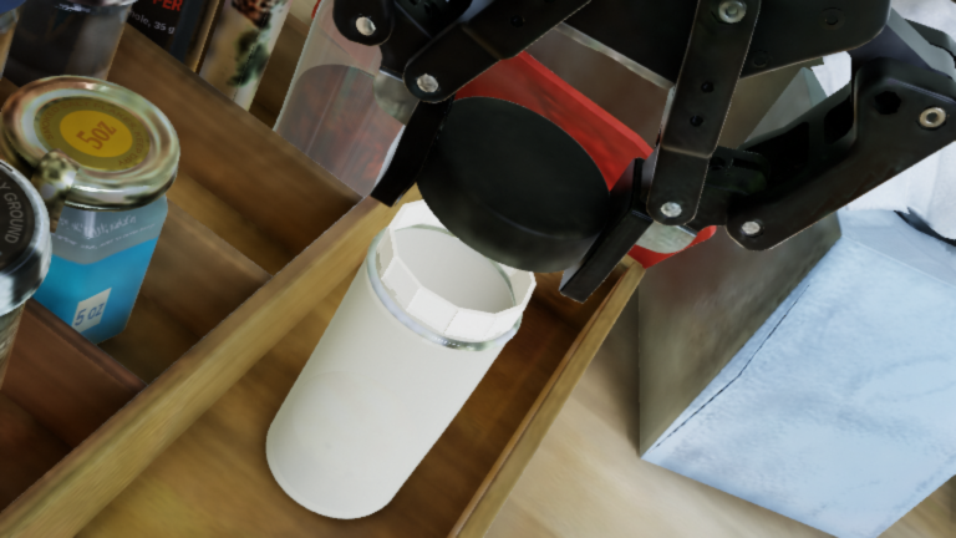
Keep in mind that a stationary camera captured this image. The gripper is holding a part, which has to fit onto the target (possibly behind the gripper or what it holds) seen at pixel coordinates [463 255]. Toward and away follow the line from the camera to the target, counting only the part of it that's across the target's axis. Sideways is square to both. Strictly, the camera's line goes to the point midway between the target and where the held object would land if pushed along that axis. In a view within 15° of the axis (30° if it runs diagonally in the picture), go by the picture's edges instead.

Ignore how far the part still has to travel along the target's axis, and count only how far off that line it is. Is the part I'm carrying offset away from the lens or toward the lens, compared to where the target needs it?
It's offset toward the lens.
